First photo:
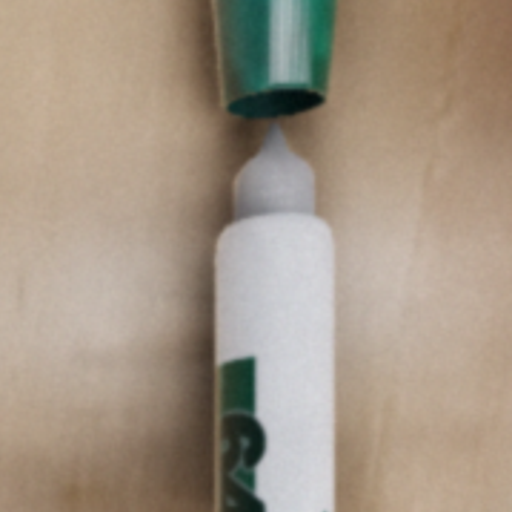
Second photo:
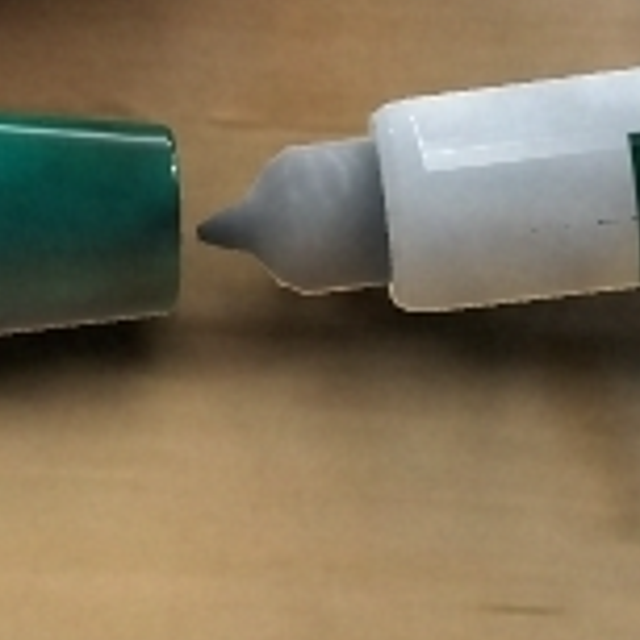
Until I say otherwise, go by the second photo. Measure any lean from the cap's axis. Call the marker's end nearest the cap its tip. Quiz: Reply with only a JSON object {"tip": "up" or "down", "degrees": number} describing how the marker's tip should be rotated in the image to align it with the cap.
{"tip": "up", "degrees": 6}

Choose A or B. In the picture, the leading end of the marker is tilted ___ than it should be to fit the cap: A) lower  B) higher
A

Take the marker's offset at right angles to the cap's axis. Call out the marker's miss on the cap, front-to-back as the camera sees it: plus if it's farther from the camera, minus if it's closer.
+1.3 mm

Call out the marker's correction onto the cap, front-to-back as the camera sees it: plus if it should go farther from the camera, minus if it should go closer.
-1.3 mm

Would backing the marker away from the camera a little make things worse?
Yes

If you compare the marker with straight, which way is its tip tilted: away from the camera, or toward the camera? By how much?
Away from the camera, 6 degrees

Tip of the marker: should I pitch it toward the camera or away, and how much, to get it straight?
Toward, 6°

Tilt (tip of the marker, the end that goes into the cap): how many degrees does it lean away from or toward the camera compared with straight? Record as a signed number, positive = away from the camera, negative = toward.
6°

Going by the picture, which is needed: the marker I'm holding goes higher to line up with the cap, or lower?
higher

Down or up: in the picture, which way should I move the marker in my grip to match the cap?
up

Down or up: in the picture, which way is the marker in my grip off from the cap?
down
